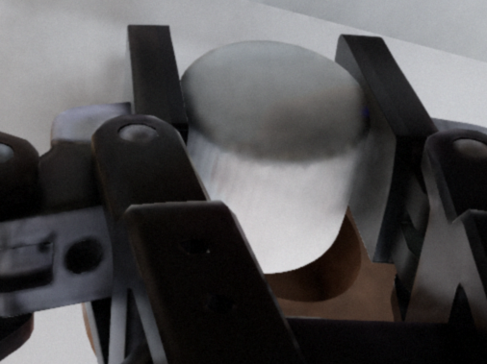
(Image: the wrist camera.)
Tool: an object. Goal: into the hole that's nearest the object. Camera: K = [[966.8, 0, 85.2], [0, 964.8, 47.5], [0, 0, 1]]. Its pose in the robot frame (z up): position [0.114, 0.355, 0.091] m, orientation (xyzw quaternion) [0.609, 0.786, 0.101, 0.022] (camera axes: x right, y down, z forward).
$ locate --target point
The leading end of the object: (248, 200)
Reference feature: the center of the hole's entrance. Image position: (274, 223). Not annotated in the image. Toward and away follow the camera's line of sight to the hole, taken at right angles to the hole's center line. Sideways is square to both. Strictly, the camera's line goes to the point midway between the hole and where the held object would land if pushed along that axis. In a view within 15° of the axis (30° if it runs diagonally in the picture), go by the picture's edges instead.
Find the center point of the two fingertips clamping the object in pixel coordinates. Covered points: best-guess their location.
(245, 83)
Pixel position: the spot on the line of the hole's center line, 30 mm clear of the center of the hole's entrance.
(348, 94)
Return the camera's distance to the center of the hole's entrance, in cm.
17.2 cm
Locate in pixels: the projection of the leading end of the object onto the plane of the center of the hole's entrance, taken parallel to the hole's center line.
(239, 218)
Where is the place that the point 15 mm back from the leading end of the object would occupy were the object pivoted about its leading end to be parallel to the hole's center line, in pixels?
(283, 136)
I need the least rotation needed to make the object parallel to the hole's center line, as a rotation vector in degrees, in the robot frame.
[-6, -1, -12]
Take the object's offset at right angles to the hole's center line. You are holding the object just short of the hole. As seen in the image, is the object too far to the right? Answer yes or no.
No
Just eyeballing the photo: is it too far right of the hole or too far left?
It's too far left.
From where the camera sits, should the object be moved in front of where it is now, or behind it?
behind
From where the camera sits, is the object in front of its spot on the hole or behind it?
in front
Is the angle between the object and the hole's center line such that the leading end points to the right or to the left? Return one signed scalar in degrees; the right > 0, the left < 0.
12
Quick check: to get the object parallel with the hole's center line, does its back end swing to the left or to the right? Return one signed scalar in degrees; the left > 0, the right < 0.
-12
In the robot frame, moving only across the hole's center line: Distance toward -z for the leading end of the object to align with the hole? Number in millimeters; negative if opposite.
0.6
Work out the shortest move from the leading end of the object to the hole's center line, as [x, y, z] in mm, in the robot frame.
[-0.3, 6.5, -0.6]
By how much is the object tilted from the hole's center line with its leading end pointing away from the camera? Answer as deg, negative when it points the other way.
7
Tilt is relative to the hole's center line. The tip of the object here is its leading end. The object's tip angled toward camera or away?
away
